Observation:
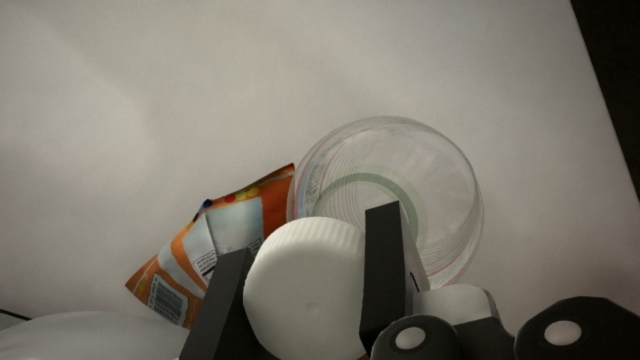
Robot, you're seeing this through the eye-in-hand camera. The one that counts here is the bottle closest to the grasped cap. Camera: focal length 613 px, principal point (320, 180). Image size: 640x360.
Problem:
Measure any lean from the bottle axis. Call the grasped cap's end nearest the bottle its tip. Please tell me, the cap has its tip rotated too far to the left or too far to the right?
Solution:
Too far to the left.
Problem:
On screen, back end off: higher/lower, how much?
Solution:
Lower, 15°
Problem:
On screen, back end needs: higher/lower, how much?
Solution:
Higher, 15°
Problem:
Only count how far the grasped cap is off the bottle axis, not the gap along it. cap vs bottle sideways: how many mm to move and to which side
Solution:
2.5 mm, right
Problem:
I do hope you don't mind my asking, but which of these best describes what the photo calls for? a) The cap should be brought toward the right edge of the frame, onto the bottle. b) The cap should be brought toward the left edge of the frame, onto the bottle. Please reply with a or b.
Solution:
a
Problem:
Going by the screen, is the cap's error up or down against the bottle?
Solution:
The error is down on the screen.
